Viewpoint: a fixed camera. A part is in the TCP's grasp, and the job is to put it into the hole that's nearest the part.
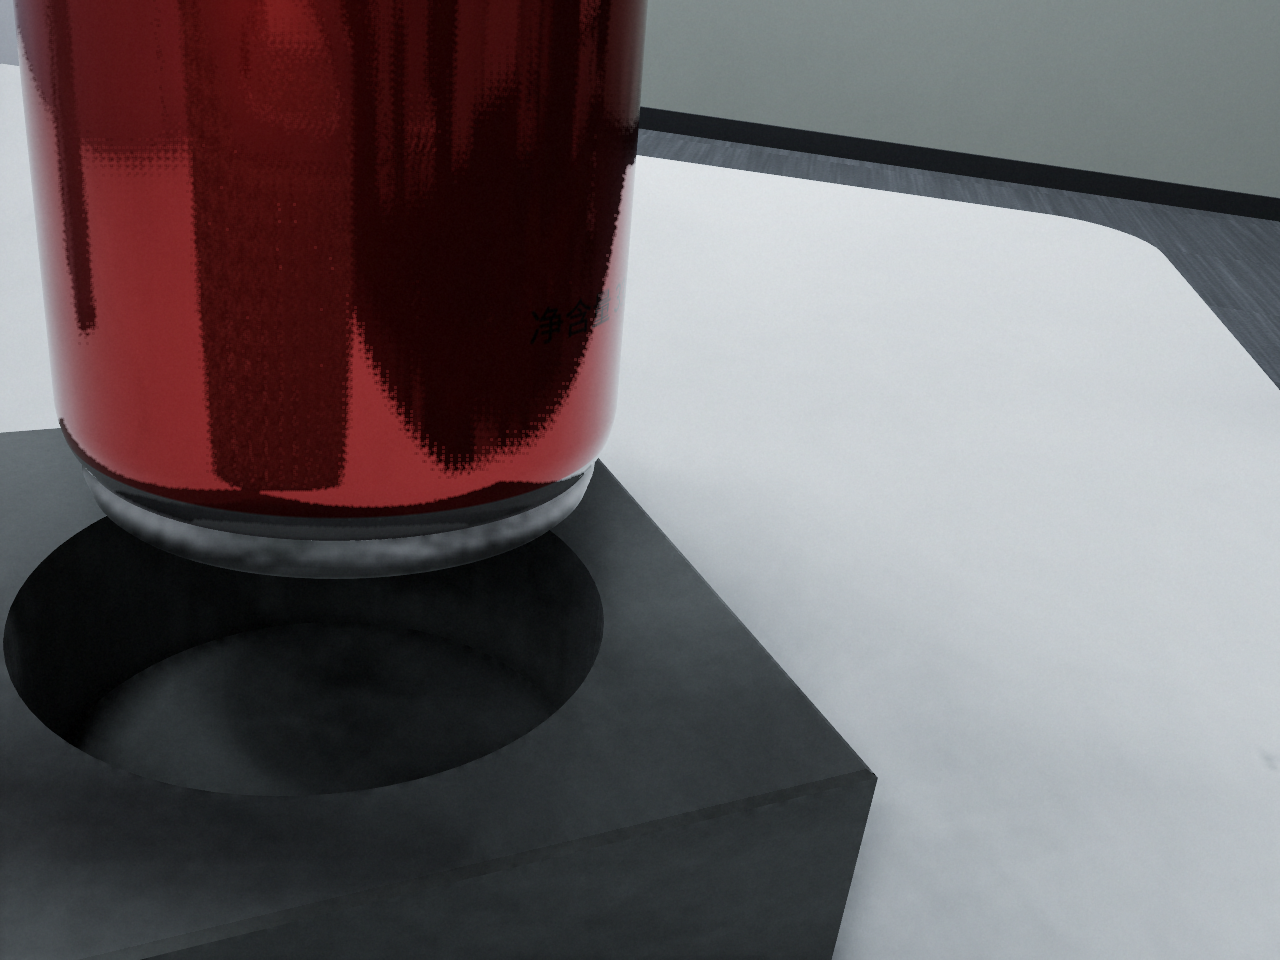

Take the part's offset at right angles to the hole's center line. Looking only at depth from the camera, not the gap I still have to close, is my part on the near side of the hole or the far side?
It's on the far side.
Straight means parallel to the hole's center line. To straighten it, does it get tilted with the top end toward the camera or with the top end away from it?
Top toward
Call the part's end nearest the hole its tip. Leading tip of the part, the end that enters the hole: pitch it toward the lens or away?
Away
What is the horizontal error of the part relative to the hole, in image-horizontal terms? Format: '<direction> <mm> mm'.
right 3.2 mm
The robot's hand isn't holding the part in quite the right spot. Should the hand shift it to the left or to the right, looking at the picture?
It should shift it to the left.
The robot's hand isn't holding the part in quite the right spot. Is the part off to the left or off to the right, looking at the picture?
It's off to the right.
